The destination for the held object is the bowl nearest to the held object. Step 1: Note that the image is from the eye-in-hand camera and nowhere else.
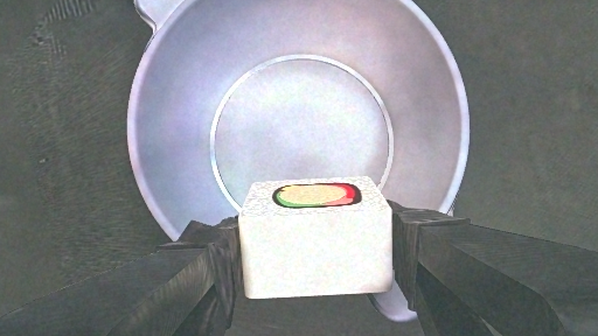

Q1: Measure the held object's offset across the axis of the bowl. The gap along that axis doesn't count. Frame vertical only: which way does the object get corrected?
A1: Toward the top
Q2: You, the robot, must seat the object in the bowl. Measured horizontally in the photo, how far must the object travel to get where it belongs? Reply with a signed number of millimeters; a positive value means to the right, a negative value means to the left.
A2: -5.1 mm
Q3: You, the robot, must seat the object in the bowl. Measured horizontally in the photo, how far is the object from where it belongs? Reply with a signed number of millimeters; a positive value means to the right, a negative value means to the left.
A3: +5.1 mm
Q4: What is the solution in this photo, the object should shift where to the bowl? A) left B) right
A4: A
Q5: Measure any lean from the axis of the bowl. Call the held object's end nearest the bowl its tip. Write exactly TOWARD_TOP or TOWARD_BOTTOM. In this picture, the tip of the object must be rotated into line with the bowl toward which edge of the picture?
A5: TOWARD_BOTTOM
